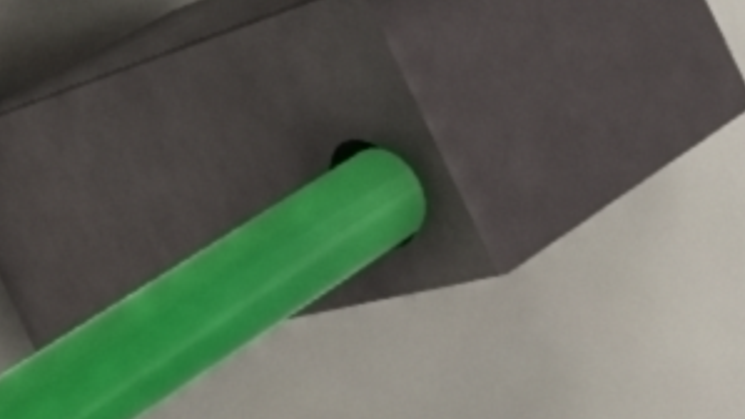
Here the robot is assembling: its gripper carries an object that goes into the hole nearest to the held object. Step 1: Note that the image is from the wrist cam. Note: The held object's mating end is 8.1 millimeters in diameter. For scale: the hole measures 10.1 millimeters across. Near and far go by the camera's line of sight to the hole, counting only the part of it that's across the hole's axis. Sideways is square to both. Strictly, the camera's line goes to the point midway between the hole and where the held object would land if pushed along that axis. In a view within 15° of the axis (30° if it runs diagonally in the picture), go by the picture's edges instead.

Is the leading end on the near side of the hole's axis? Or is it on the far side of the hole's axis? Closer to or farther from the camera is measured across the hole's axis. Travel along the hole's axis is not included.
near side
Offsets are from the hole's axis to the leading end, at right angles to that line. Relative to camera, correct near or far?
Far
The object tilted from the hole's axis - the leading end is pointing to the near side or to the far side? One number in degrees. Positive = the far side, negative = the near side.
7.1
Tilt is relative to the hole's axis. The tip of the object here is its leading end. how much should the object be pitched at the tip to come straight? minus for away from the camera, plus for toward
+7.1°
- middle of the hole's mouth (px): (373,194)
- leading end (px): (386,192)
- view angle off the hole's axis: 53.2°
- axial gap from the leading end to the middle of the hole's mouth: 0.6 mm
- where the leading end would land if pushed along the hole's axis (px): (391,189)
